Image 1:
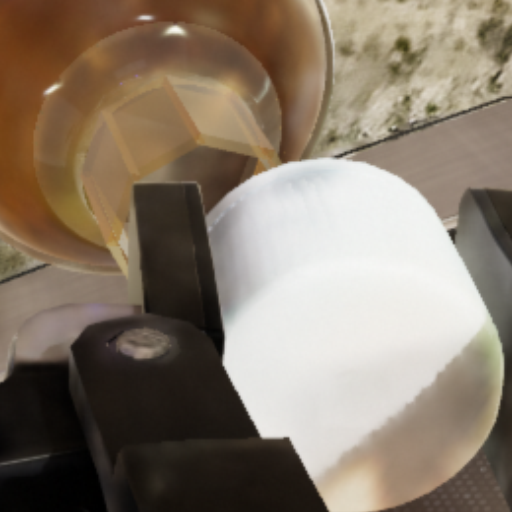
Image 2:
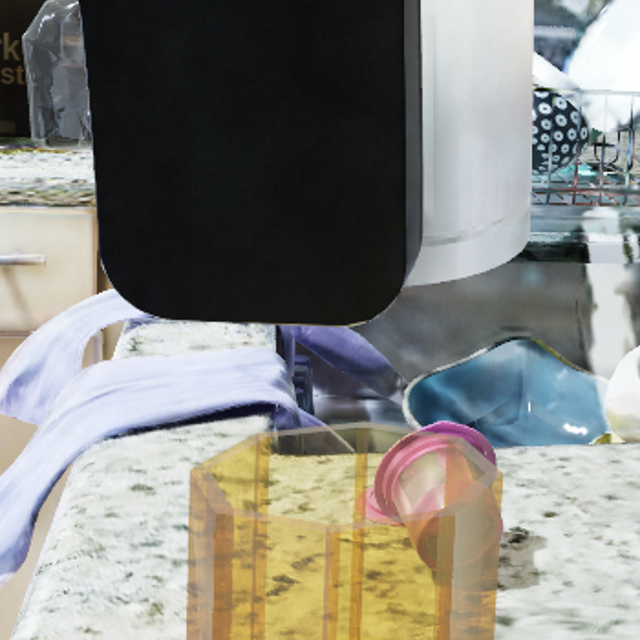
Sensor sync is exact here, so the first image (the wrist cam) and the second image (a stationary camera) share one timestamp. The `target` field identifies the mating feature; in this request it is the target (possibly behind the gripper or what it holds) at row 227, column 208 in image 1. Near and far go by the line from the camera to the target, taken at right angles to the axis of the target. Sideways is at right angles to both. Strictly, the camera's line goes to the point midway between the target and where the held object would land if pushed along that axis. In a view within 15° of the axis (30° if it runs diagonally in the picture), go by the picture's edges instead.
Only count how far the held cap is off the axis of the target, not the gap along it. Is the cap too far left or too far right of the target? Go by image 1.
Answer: right

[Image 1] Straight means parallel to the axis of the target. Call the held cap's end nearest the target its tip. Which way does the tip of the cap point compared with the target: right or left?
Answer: Right

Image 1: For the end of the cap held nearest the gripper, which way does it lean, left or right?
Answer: left

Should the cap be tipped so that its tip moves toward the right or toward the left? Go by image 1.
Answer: Its tip should move toward the left.
